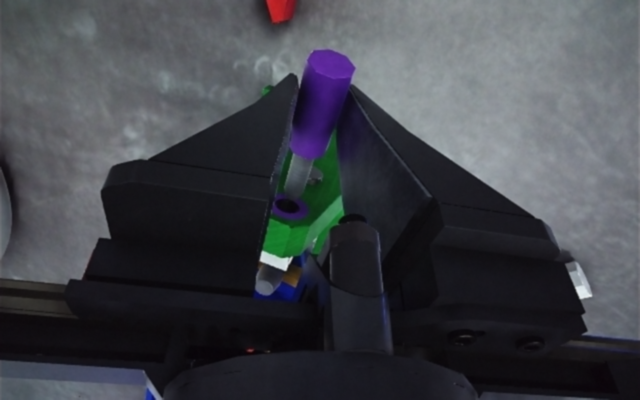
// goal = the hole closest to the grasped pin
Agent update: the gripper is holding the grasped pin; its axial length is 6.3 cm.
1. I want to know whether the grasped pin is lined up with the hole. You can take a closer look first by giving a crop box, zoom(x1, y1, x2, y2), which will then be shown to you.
zoom(220, 150, 330, 260)
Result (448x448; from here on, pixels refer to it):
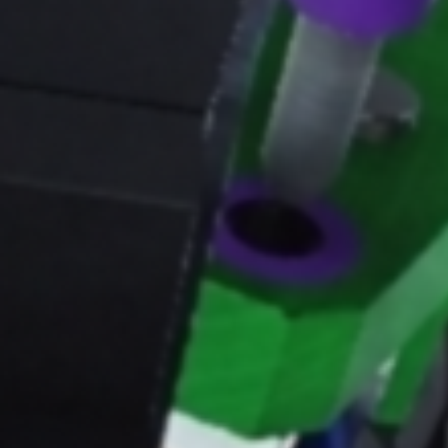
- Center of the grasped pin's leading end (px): (293, 184)
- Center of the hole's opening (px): (274, 229)
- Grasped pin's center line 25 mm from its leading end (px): (345, 11)
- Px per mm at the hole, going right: 10.0
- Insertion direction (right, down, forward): [-0.27, 0.83, 0.49]
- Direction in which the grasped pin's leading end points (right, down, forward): [-0.24, 0.61, 0.76]
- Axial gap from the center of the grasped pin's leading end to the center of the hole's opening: 3.4 mm
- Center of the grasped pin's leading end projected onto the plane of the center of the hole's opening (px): (286, 212)

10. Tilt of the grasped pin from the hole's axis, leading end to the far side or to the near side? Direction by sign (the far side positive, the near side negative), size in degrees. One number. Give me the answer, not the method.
20

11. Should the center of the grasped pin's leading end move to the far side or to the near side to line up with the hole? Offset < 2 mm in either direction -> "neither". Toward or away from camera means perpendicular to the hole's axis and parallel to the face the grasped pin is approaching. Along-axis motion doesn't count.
Near side
